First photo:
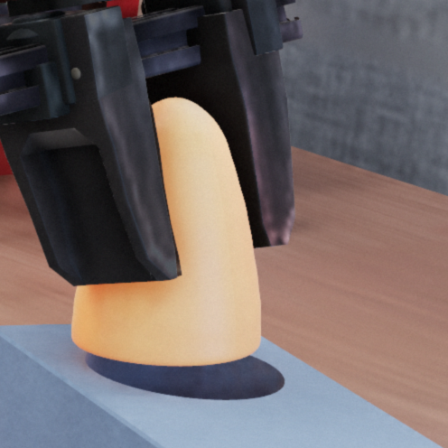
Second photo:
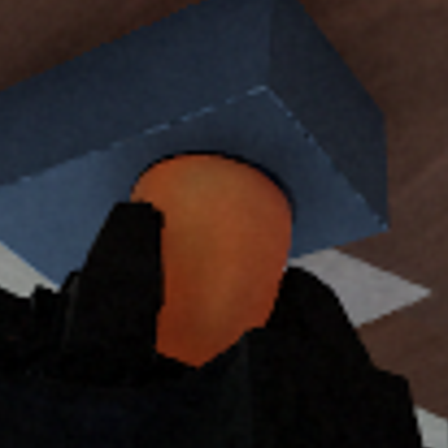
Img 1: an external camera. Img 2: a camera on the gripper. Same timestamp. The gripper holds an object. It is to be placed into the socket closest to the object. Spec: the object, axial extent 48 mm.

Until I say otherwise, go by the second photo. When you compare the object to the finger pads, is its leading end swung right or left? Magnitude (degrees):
Left, 1°

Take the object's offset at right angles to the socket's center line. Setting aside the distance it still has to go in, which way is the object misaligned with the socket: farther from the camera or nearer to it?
Nearer

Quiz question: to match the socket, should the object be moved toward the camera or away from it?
Away from it

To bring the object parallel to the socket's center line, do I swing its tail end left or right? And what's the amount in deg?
Right, 1°

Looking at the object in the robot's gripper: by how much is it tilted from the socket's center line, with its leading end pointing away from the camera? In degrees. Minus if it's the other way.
5

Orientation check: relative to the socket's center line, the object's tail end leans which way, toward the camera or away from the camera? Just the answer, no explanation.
Toward

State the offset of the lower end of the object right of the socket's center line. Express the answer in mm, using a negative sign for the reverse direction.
-0.6

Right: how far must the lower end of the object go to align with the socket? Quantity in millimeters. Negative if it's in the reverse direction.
0.6

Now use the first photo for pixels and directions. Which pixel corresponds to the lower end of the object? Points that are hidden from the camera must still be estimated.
(165, 342)

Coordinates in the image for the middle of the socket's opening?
(185, 368)

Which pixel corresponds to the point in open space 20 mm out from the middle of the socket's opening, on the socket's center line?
(197, 268)

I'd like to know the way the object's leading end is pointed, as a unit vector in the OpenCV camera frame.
[-0.04, 0.96, 0.29]

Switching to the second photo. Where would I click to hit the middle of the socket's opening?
(213, 205)

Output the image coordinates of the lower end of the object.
(210, 210)

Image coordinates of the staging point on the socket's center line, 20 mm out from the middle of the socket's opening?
(205, 278)

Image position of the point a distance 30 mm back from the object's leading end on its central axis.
(196, 319)

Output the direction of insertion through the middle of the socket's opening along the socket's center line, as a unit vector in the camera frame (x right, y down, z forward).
[0.08, -0.68, 0.73]

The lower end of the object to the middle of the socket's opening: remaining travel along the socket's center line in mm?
4.7 mm

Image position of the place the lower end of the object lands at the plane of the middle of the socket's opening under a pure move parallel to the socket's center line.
(212, 193)

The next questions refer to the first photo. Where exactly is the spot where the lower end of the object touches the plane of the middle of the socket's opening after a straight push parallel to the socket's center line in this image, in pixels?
(163, 365)

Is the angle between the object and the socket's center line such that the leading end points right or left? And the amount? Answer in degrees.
Right, 5°

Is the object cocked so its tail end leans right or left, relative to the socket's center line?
Left
